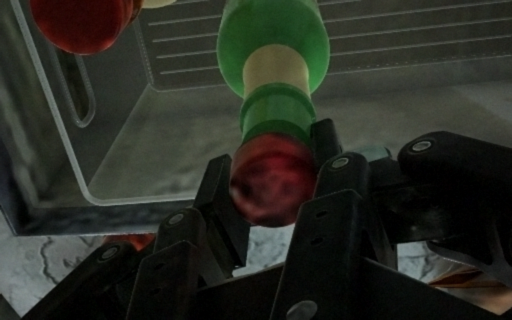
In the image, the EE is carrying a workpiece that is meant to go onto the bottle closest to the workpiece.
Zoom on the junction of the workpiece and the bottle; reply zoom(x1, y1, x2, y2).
zoom(170, 60, 330, 220)
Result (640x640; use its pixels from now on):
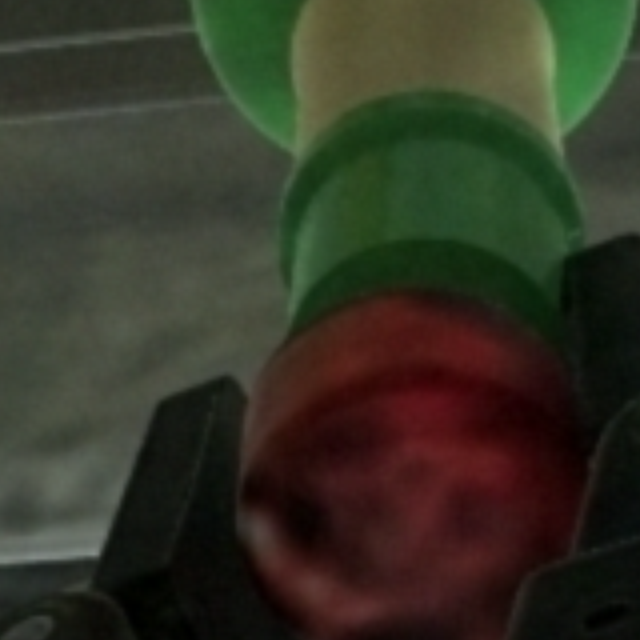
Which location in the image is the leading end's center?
(411, 436)
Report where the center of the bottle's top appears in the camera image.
(427, 365)
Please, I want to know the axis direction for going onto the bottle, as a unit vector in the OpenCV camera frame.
[0.06, -0.53, 0.85]
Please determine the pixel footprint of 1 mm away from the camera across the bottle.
11.5
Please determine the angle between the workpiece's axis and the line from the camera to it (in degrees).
30.8 deg
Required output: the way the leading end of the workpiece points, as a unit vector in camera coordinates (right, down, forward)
[-0.02, -0.49, 0.87]
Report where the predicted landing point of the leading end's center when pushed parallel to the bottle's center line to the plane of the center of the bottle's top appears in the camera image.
(414, 385)
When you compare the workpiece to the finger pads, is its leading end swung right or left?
left
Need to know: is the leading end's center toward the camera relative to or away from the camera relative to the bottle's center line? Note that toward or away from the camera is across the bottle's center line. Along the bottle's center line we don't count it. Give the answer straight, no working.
away
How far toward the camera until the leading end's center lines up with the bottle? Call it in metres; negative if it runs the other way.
+0.002
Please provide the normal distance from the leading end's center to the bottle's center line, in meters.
0.002 m
